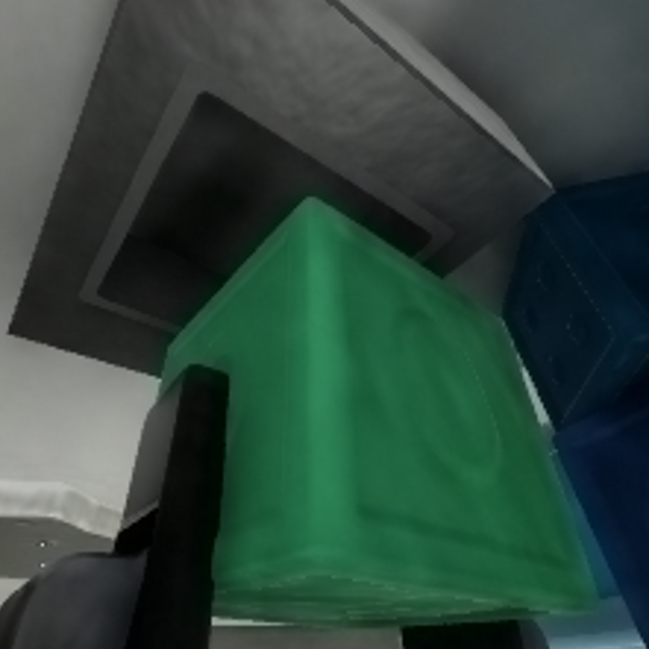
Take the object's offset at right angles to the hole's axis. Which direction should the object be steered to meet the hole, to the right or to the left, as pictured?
It should be steered to the left.

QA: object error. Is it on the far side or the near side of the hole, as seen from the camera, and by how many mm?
Far side, 9.0 mm

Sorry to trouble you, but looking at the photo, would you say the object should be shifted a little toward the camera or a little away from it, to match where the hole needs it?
toward

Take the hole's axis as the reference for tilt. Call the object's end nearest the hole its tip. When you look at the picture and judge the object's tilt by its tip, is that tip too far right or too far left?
The tip is too far right.

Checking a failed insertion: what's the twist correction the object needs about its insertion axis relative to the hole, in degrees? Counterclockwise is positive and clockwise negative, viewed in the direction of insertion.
2°

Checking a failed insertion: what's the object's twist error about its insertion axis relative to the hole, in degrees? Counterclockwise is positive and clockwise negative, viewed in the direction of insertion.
-2°
